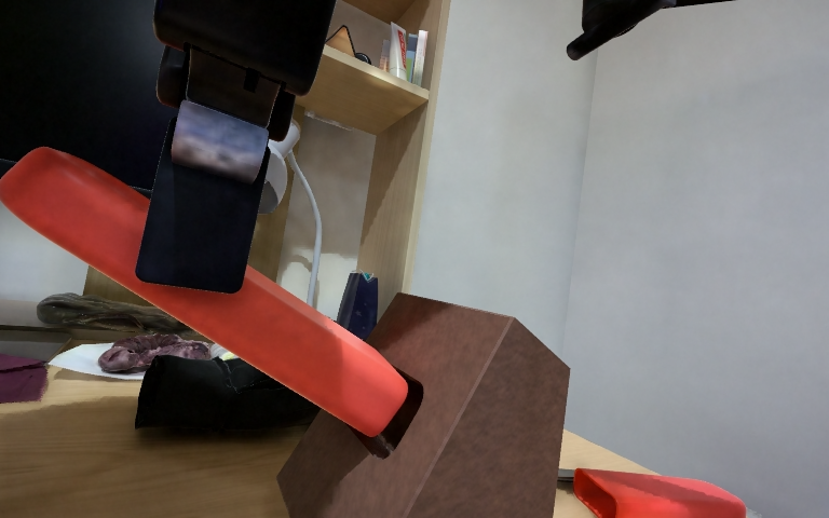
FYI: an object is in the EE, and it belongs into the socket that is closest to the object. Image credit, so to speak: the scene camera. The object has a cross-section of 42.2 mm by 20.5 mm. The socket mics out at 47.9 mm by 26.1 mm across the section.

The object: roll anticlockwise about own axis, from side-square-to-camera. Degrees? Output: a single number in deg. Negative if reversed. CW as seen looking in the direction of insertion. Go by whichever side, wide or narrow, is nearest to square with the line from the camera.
-10
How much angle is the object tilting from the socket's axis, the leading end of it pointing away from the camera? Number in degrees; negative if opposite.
-1
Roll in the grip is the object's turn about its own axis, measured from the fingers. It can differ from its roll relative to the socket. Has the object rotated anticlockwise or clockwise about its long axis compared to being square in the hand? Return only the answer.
clockwise
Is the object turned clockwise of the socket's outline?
Yes.
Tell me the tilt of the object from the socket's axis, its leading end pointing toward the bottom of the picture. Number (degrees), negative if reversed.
+1
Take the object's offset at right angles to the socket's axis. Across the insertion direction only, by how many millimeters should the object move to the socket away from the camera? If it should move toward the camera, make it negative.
-2.6 mm
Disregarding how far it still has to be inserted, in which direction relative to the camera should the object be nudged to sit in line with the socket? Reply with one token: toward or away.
toward
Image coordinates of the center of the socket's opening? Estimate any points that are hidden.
(375, 399)
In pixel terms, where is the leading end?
(373, 388)
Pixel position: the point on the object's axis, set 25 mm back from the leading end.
(318, 352)
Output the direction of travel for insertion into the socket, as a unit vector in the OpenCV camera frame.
[0.69, 0.60, 0.41]
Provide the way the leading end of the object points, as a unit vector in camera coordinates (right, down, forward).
[0.69, 0.60, 0.40]
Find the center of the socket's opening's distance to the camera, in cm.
14.4 cm
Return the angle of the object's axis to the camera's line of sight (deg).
60
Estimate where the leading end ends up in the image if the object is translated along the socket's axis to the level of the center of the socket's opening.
(376, 390)
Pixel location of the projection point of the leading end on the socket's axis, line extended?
(372, 397)
